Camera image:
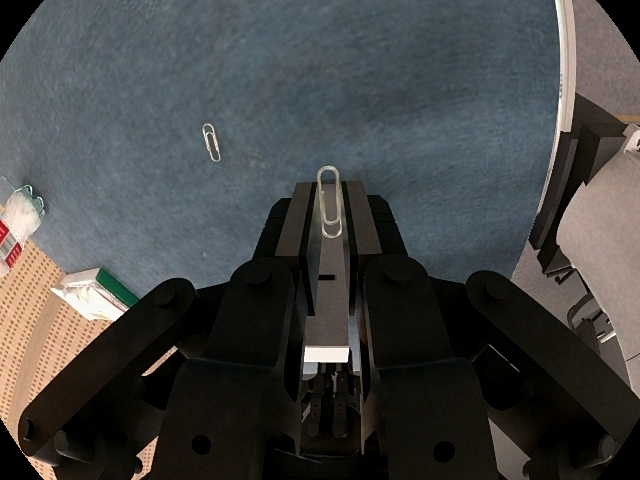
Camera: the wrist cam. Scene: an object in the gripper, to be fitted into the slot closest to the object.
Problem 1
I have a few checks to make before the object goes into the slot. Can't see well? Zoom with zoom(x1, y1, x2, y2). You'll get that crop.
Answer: zoom(250, 150, 410, 310)
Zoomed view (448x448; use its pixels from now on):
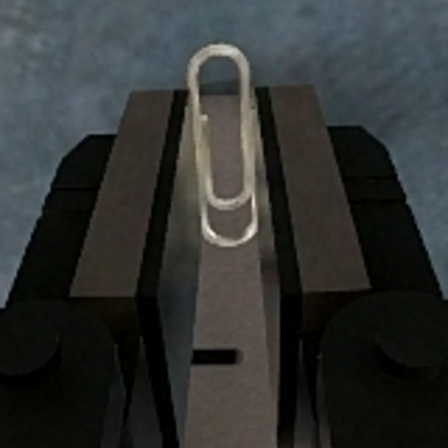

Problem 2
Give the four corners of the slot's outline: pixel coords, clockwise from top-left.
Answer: (177, 349), (237, 349), (237, 364), (176, 364)

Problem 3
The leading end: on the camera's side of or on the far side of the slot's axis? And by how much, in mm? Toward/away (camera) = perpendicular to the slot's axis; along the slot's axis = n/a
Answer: 2.0 mm to the camera's side

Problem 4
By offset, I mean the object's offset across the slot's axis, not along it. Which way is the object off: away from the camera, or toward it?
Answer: toward

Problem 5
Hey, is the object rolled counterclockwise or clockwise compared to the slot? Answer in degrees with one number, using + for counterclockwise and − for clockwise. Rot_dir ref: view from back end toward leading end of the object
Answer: 11

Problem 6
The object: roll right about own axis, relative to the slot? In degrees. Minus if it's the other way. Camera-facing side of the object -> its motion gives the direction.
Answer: 11

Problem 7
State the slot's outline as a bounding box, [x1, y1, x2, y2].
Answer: [176, 349, 237, 364]

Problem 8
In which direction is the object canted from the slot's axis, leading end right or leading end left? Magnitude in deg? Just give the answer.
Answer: 0 degrees

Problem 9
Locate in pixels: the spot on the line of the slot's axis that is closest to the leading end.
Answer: (196, 236)

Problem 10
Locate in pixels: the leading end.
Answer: (231, 244)

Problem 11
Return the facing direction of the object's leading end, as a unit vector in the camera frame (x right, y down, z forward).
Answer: [0.07, 0.78, 0.63]

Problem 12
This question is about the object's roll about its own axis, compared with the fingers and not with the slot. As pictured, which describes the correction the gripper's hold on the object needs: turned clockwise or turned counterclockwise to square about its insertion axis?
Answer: It needs to be turned clockwise.

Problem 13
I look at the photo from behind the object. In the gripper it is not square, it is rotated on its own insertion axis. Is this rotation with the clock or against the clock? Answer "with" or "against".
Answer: against

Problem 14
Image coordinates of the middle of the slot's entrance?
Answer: (207, 357)

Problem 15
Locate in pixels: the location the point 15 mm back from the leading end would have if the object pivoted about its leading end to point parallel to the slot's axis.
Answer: (227, 157)

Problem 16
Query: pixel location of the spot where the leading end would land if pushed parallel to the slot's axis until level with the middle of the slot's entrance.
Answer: (236, 365)

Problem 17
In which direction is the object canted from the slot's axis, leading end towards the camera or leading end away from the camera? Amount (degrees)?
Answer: 8 degrees towards

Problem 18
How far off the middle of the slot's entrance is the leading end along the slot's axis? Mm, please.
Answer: 28.9 mm
